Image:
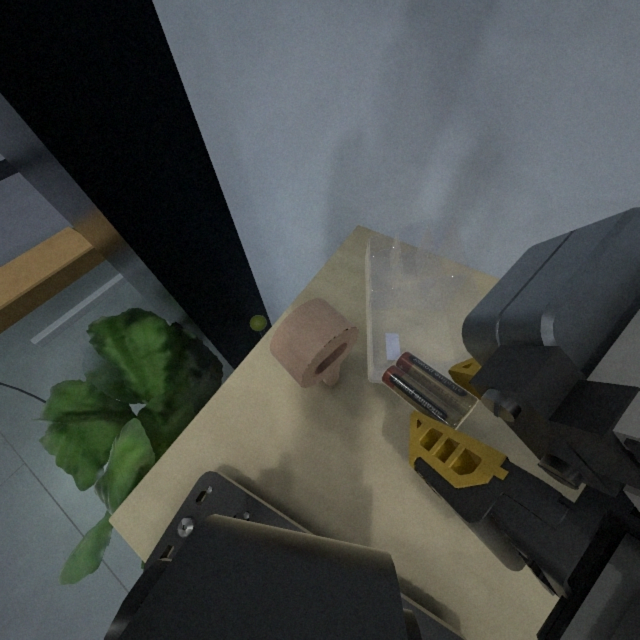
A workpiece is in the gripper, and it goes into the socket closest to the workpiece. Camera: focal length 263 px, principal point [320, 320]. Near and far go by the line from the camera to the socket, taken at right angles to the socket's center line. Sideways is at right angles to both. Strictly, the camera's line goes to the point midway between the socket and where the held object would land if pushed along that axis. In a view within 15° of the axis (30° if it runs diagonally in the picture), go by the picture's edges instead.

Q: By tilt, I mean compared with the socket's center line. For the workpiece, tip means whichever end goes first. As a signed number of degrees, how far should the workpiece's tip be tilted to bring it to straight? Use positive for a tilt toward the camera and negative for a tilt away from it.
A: +13°

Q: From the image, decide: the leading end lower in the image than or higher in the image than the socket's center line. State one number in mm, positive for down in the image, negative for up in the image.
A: -27

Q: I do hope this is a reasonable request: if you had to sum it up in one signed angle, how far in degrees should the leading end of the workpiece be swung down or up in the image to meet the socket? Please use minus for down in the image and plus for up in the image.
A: +3°
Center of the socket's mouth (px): [331, 358]
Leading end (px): [393, 364]
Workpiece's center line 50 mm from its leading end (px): [464, 417]
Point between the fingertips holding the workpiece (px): [433, 393]
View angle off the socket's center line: 74°
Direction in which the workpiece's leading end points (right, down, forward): [-0.63, -0.50, 0.59]

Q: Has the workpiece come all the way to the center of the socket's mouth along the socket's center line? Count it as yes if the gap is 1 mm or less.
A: No
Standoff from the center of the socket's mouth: 36 mm
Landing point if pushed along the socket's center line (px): [354, 331]
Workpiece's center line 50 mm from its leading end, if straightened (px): [459, 421]
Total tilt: 13°
